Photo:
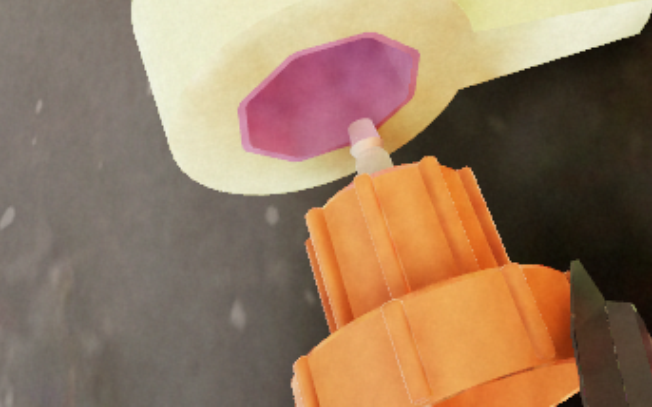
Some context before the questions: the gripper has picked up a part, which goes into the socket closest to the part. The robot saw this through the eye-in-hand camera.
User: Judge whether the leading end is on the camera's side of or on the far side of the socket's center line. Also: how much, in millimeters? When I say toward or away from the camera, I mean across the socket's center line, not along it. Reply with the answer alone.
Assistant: 7.8 mm to the far side

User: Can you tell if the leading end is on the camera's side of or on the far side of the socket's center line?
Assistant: Far side

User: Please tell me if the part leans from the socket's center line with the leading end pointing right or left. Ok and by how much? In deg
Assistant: 5° right

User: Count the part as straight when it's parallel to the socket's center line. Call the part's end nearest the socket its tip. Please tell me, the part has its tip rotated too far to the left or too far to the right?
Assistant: Too far to the right.

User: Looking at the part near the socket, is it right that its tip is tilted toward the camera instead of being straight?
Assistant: Yes

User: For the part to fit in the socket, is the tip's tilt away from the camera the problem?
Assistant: No

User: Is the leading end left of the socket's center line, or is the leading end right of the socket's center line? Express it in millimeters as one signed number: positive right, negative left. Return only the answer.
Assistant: 3.6
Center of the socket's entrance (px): x=331, y=101
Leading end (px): x=360, y=125
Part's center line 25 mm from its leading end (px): x=392, y=217
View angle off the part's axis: 61°
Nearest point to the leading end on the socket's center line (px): x=338, y=116
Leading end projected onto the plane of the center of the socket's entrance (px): x=352, y=110
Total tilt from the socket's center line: 5°
